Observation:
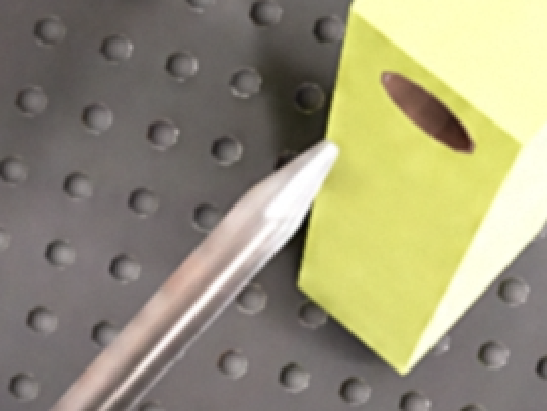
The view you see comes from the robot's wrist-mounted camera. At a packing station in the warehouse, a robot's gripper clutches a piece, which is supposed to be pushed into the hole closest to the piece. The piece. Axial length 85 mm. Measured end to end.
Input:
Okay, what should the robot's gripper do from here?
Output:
Swing the piece's tail end 20.4° closer to the camera, pivoting on its leading end. Shift the piece 3.7 mm right and 3.6 mm closer to the camera. Then push it straight in.
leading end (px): (333, 143)
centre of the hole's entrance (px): (427, 112)
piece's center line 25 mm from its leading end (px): (122, 373)
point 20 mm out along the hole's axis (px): (247, 307)
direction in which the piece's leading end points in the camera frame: [0.60, -0.70, -0.38]
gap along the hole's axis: 5.4 mm
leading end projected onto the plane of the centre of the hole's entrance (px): (381, 91)
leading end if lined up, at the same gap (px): (378, 165)
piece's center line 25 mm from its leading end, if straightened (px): (115, 379)
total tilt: 20.4°
